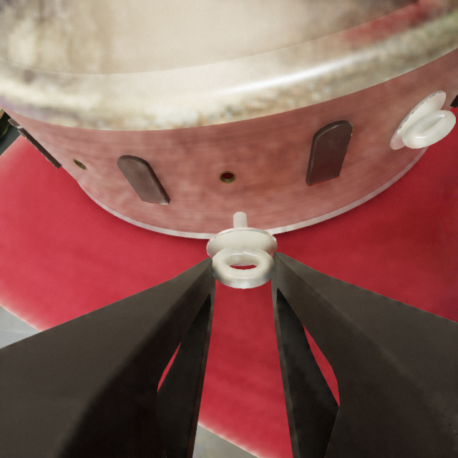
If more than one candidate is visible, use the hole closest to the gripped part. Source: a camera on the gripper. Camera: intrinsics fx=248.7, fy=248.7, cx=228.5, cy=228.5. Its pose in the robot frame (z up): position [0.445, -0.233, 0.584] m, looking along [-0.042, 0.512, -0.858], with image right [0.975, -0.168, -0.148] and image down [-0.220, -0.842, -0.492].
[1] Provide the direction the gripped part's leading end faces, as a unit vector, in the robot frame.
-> [0.13, 0.99, -0.08]

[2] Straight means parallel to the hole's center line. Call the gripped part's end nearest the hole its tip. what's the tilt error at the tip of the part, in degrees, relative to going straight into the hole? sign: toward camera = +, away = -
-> -5°

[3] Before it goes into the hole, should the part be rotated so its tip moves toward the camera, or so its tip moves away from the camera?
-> It should be rotated so its tip moves toward the camera.

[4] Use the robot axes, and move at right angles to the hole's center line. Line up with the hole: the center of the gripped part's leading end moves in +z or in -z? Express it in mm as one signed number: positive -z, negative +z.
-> -2.8

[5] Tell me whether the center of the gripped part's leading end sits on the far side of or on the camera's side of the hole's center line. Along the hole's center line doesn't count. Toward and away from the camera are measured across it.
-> far side

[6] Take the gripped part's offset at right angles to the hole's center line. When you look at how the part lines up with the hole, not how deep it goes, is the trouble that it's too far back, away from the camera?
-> Yes

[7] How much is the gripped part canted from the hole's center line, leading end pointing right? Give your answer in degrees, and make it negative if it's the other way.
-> -1

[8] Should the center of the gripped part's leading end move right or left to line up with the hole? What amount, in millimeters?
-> left, 5.0 mm

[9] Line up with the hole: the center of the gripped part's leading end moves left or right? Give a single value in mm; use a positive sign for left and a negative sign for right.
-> 5.0

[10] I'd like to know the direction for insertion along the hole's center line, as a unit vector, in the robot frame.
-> [0.17, 0.99, 0.00]

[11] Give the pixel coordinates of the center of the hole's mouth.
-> [227, 177]

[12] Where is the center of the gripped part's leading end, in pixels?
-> [239, 215]

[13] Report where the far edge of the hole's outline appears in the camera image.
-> [227, 182]

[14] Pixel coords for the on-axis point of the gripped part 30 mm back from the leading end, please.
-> [244, 283]

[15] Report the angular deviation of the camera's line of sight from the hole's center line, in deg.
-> 49°

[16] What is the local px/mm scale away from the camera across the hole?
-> 1.5

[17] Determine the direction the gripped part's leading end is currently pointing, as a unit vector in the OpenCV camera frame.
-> [-0.02, -0.82, 0.57]

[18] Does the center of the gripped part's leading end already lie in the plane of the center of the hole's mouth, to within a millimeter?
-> no
